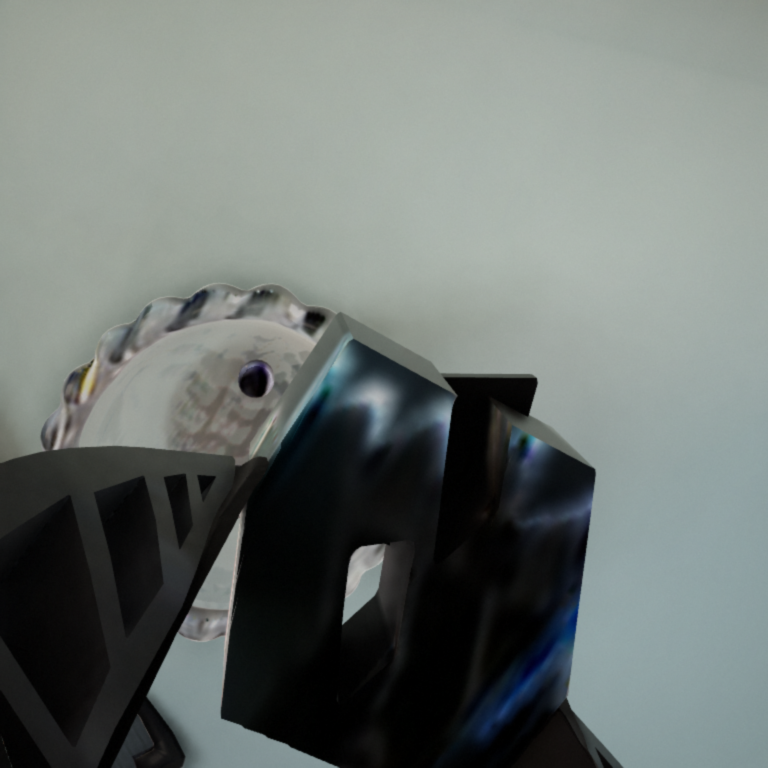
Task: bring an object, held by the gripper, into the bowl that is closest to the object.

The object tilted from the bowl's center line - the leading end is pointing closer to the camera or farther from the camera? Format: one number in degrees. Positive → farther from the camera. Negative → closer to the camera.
+0.9
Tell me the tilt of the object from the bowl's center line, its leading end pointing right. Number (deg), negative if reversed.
+0.4
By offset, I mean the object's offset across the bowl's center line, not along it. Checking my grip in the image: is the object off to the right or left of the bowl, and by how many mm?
Right, 28.0 mm
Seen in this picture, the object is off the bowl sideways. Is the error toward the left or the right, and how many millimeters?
Toward the right, 28.0 mm
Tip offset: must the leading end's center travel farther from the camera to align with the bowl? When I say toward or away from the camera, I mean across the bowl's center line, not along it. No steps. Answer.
yes
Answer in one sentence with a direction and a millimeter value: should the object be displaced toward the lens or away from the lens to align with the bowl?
It should be displaced 22.8 mm away from the lens.
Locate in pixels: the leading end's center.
(396, 537)
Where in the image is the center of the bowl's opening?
(230, 473)
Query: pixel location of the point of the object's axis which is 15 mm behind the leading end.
(410, 584)
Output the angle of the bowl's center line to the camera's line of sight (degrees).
18.5°
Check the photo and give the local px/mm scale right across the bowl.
4.2
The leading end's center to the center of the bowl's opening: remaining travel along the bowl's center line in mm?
100.2 mm
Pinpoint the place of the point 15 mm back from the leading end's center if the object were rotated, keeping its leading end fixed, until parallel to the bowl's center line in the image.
(411, 585)
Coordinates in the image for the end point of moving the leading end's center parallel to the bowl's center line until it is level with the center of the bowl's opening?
(344, 376)
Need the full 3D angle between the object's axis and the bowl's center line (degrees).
1.0°
